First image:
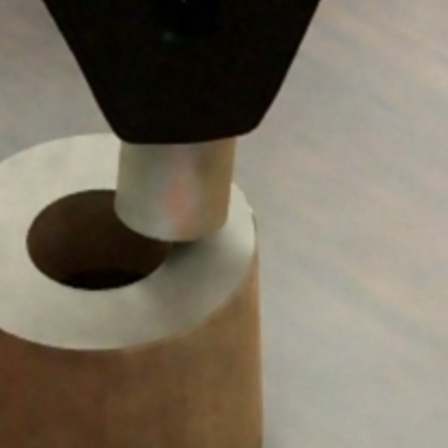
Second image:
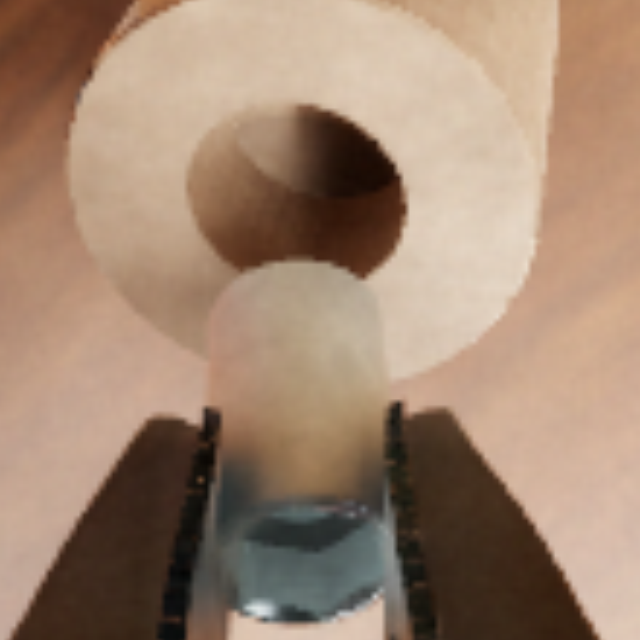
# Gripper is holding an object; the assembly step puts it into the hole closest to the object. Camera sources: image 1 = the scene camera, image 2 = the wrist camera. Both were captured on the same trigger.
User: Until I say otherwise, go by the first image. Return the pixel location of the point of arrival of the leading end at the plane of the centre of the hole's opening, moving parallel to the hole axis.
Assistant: [171, 236]
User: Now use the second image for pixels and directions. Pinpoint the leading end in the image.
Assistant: [295, 319]
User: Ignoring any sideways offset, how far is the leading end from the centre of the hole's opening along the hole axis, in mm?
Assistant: 3 mm
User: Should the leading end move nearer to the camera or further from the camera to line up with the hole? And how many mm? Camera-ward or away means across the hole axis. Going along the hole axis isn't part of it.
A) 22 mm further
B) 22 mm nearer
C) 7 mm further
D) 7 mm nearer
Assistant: D
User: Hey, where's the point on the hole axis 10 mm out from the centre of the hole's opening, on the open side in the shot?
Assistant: [265, 285]
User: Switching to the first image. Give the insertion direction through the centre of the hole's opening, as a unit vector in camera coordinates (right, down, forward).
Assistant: [0.03, 0.69, 0.72]
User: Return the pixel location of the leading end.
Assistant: [170, 214]
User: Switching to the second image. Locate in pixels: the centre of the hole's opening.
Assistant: [295, 200]
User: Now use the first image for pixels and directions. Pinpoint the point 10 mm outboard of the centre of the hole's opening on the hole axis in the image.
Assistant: [94, 172]
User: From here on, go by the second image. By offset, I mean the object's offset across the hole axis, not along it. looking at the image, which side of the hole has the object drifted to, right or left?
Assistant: right
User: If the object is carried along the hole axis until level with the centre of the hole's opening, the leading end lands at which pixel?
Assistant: [304, 290]
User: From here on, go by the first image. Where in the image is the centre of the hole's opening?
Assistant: [99, 239]
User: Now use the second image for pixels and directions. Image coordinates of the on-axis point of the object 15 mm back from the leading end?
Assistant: [302, 491]
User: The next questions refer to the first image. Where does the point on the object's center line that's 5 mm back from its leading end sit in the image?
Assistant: [175, 174]
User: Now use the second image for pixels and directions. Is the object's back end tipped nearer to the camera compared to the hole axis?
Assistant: no
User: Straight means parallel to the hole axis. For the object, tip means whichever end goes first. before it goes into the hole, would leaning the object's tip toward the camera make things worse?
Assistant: yes
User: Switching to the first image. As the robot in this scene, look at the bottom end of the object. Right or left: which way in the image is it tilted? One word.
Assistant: left
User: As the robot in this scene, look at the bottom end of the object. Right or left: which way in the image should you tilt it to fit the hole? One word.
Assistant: right
